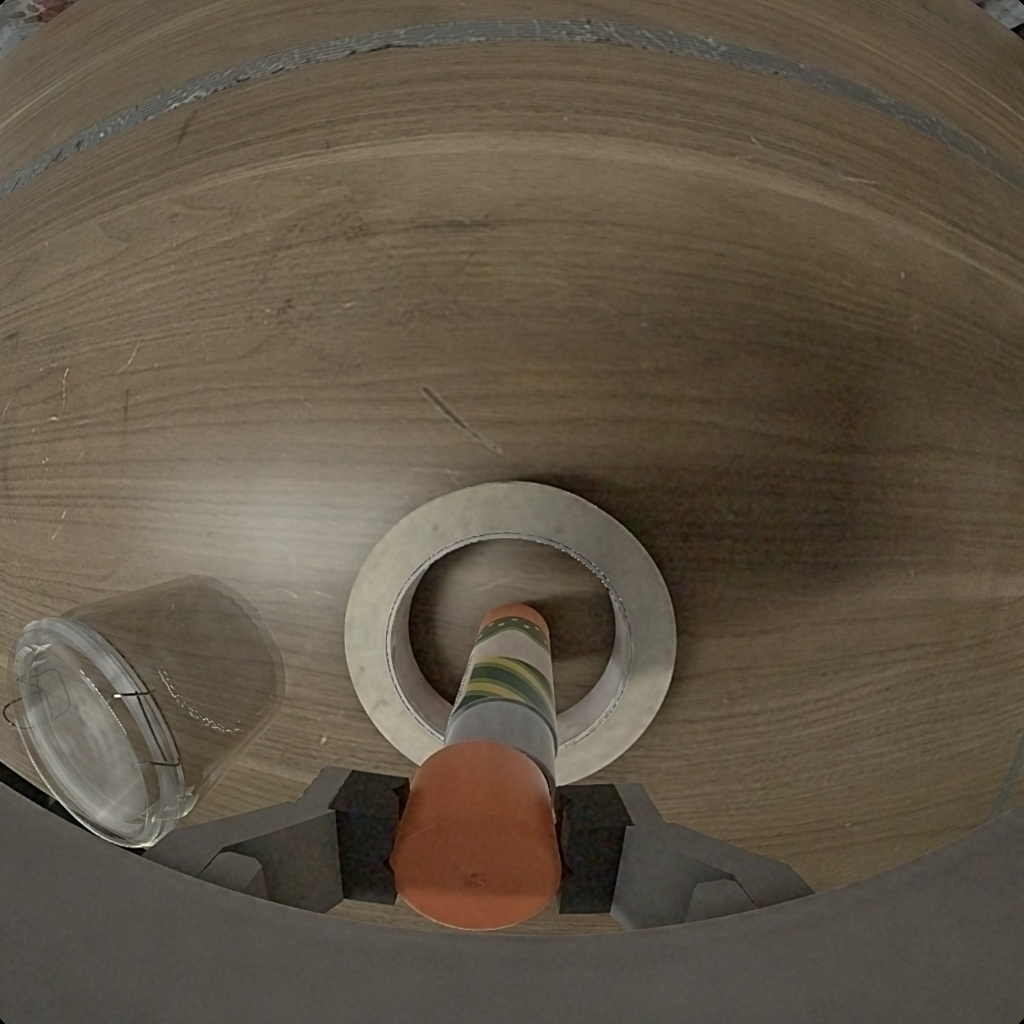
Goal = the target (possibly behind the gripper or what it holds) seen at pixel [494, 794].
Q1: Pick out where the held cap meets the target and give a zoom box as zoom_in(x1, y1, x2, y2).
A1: zoom_in(330, 620, 630, 920)
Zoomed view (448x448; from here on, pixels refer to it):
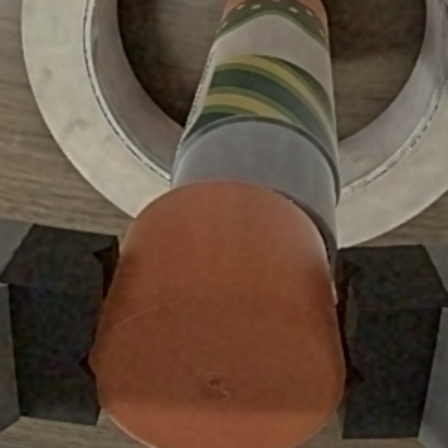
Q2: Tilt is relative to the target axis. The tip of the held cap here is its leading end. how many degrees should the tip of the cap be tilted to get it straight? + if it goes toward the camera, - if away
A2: +6°
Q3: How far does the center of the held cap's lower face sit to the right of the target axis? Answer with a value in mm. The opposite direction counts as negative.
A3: -2.7
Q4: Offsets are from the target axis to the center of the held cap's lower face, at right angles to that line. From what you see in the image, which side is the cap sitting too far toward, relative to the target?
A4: The left
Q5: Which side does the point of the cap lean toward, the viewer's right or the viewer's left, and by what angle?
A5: The viewer's left, 3°
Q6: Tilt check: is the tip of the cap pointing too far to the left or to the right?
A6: left
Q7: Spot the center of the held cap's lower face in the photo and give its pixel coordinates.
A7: [223, 267]
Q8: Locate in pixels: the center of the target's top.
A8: [245, 260]
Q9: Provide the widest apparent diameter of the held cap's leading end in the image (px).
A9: 205 px
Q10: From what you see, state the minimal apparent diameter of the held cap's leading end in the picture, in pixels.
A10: 163 px
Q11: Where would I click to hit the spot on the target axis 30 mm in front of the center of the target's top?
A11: [223, 428]
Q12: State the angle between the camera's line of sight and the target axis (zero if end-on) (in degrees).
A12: 38°
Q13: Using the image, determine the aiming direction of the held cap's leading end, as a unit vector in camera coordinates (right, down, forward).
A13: [-0.02, 0.00, 1.00]
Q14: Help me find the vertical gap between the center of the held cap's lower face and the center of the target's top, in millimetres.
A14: 2.5 mm
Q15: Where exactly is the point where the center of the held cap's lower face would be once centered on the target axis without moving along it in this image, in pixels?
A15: [244, 272]
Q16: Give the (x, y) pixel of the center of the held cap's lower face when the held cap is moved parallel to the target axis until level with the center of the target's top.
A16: [225, 255]
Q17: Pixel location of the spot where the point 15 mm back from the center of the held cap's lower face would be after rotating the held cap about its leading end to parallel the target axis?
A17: [210, 343]
